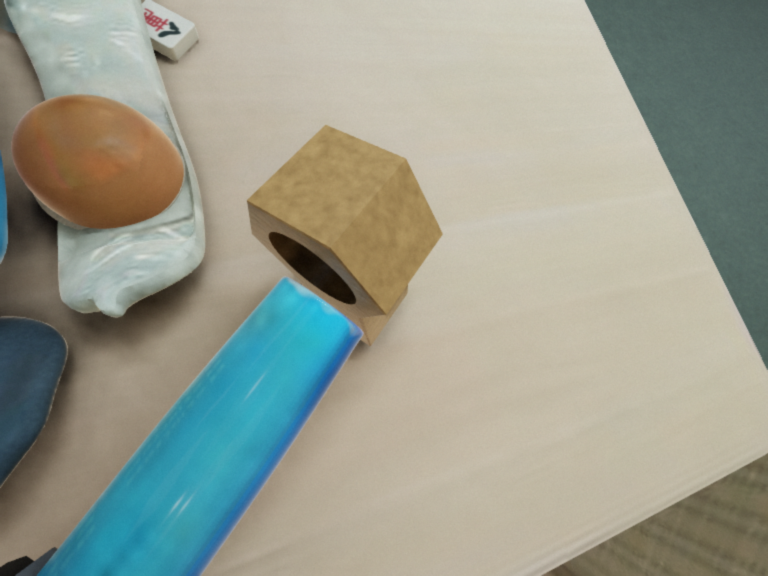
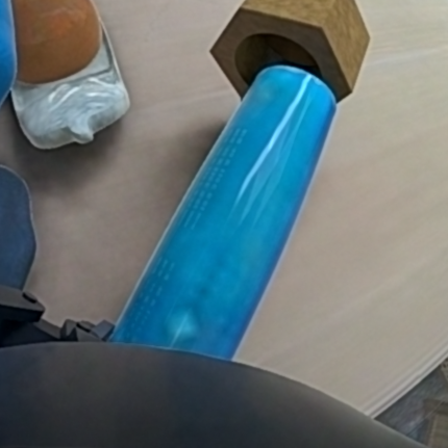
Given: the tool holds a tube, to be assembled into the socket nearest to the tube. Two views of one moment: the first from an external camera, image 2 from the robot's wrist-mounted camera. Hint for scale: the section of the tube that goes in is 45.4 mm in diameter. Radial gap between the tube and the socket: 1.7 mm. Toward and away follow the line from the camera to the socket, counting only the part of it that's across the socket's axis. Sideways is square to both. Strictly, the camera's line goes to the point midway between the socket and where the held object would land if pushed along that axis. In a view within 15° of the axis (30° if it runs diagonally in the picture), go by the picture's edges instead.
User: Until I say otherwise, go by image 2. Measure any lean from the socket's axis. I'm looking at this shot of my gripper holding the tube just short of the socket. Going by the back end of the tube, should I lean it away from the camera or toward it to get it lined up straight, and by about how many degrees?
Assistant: Toward the camera, 6°

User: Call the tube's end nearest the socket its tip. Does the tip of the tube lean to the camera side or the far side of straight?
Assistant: It leans to the camera side, by 6°.
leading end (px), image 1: [325, 304]
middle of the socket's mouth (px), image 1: [312, 271]
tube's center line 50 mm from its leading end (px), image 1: [250, 403]
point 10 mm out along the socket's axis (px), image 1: [298, 287]
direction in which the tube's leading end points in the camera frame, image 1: [0.56, -0.80, 0.21]
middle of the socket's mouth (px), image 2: [277, 71]
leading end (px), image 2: [296, 95]
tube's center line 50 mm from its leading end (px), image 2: [255, 180]
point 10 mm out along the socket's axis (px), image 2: [269, 84]
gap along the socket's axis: 9.4 mm
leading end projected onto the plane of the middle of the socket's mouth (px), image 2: [302, 82]
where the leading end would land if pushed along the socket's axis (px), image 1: [337, 288]

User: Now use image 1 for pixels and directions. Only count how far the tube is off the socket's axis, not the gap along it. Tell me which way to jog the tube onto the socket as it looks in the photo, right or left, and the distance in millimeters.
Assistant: Left, 13.7 millimeters

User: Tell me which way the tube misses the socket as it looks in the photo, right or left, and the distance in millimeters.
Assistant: Right, 13.7 millimeters
